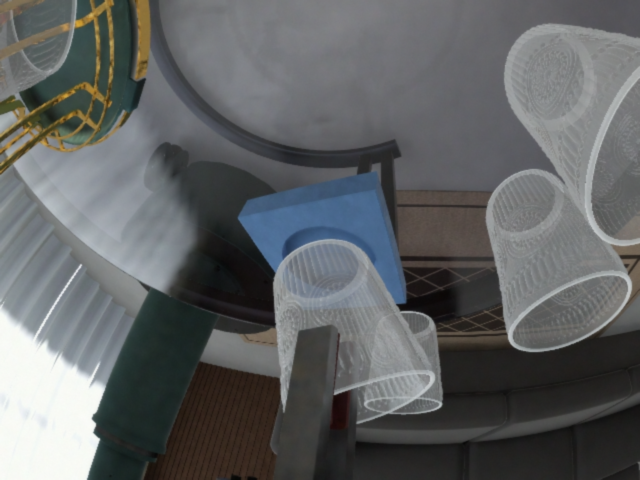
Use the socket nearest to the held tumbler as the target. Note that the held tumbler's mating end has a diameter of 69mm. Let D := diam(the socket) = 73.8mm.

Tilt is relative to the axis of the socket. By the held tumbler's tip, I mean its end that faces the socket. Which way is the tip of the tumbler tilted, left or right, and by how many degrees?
Left, 21.6 degrees
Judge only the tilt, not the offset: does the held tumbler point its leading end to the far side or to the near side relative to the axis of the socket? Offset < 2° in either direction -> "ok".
Far side
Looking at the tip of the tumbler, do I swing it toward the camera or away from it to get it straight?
Toward
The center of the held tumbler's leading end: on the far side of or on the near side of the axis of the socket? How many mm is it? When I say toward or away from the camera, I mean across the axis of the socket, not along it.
11 mm to the near side
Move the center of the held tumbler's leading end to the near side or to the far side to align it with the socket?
Far side
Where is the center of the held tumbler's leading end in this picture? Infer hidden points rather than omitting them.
(321, 273)
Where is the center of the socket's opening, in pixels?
(328, 262)
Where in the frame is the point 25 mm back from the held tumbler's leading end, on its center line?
(330, 301)
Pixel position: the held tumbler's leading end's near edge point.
(326, 237)
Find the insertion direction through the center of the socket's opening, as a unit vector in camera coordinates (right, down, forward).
[0.17, -0.70, 0.69]
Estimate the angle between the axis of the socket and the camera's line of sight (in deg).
50.1
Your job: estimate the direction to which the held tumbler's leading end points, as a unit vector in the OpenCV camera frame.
[-0.22, -0.63, 0.74]
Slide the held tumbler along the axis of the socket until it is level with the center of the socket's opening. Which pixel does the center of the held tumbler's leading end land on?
(326, 251)
